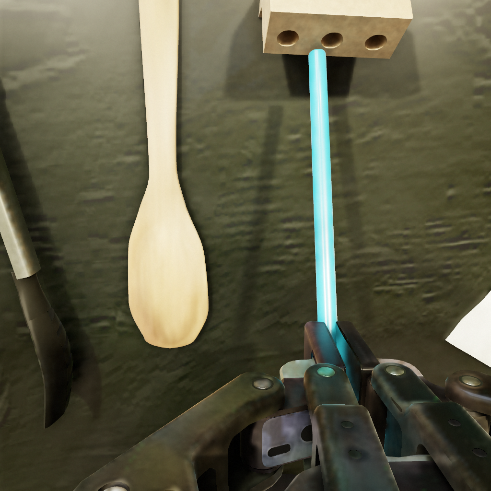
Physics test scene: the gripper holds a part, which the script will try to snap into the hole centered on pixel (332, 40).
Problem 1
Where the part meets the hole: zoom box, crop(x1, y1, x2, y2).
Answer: crop(250, 0, 370, 120)
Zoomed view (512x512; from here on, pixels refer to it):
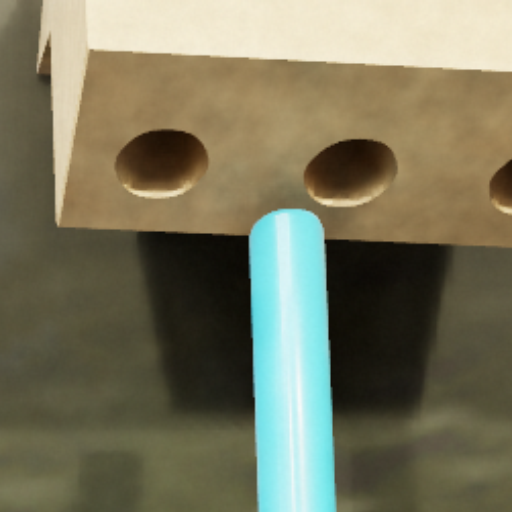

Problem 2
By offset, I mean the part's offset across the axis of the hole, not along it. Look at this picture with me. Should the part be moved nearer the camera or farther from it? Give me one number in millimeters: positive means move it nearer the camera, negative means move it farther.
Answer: +3 mm

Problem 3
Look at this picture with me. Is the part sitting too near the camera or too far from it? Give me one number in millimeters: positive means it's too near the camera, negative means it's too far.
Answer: -3 mm

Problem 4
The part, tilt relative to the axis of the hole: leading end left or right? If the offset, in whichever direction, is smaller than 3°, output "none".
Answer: none

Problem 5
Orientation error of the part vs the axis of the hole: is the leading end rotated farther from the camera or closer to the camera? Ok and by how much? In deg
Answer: closer, 5.8°

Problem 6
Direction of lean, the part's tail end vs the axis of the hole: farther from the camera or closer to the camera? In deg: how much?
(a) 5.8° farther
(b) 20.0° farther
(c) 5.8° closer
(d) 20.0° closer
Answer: a

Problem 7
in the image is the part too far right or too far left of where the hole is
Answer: too far left

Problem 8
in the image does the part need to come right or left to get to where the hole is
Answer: right

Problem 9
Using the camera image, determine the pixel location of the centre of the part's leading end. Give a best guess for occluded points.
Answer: [286, 226]

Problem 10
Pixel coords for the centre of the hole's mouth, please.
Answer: [350, 173]

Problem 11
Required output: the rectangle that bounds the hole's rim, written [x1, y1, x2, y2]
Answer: [303, 138, 397, 206]

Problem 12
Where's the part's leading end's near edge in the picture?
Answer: [283, 203]

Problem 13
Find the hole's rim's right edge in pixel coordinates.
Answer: [398, 165]

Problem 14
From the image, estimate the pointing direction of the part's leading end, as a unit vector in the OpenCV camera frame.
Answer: [-0.01, -0.98, 0.18]

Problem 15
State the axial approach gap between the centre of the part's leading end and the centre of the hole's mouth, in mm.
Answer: 2 mm

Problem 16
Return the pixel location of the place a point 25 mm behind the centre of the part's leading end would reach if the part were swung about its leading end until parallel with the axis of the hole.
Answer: [302, 446]

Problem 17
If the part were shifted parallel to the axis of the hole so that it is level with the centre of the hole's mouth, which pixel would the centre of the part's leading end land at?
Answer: [284, 207]

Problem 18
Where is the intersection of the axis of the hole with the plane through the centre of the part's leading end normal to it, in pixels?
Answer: [352, 192]
